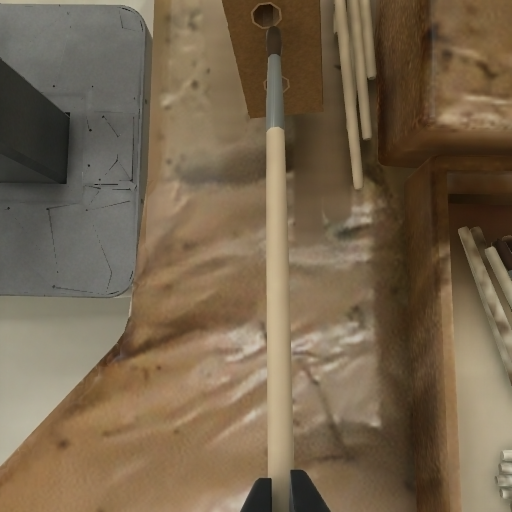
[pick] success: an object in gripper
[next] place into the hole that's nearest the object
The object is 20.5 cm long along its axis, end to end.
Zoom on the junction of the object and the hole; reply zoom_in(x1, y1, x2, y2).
zoom_in(230, 0, 330, 100)
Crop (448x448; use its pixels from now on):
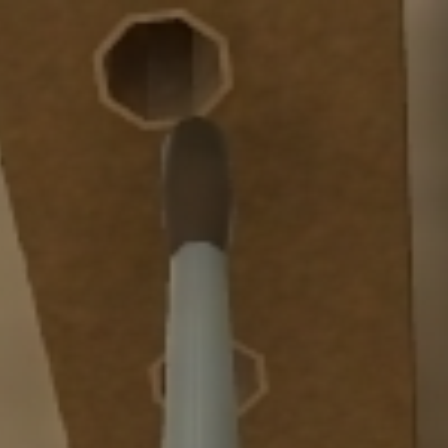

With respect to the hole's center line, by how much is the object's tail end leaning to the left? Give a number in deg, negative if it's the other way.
0

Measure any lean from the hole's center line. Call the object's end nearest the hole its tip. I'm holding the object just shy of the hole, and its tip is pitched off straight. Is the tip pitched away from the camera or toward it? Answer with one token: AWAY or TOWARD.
AWAY

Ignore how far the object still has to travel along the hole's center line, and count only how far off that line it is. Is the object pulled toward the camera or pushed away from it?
pulled
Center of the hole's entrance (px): (163, 71)
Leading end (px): (196, 115)
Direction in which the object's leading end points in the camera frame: [0.00, -0.88, 0.48]
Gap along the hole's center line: 9.6 mm
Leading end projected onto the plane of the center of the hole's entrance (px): (195, 34)
